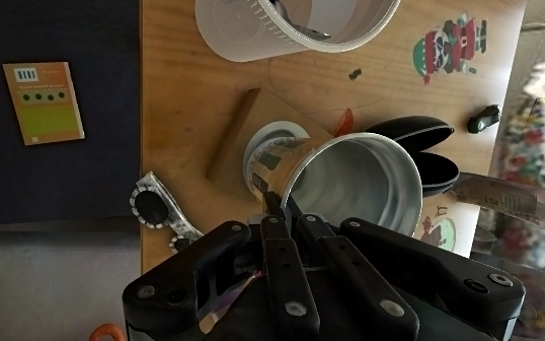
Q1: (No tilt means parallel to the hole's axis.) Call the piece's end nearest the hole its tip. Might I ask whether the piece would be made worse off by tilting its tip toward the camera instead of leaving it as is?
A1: No
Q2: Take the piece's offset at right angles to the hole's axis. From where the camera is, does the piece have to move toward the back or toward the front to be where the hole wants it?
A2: back
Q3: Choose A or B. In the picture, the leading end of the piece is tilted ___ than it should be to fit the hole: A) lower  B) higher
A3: B
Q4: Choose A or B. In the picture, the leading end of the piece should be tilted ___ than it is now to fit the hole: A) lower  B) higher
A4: A
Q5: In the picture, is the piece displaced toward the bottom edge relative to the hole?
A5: Yes
